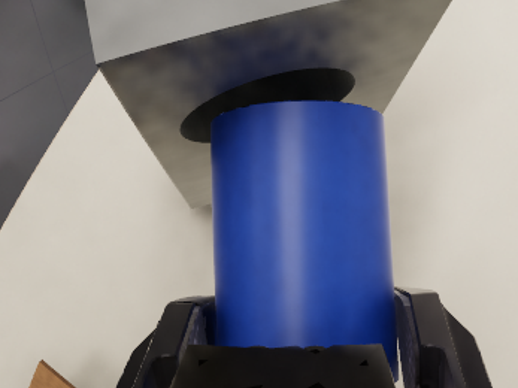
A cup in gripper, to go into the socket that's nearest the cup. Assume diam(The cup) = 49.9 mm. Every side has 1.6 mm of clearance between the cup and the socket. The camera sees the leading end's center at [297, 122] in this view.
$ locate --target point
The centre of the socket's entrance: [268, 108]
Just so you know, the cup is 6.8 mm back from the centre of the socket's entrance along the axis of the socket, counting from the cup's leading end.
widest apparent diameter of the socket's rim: 182 px
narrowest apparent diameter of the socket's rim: 55 px
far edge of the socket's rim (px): [276, 131]
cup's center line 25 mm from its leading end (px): [300, 209]
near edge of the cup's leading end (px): [291, 100]
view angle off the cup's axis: 77 degrees
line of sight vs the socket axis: 73 degrees
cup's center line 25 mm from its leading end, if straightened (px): [323, 205]
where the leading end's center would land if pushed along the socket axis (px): [290, 101]
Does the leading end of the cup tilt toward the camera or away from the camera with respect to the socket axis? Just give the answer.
toward
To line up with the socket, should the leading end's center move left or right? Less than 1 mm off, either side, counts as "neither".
left
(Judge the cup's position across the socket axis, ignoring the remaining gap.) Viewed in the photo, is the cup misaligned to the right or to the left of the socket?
Right
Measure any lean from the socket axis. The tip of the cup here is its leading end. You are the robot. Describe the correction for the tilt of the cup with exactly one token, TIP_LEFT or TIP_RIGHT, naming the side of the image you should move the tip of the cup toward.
TIP_LEFT
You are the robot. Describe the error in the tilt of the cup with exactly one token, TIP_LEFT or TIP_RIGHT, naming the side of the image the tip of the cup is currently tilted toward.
TIP_RIGHT
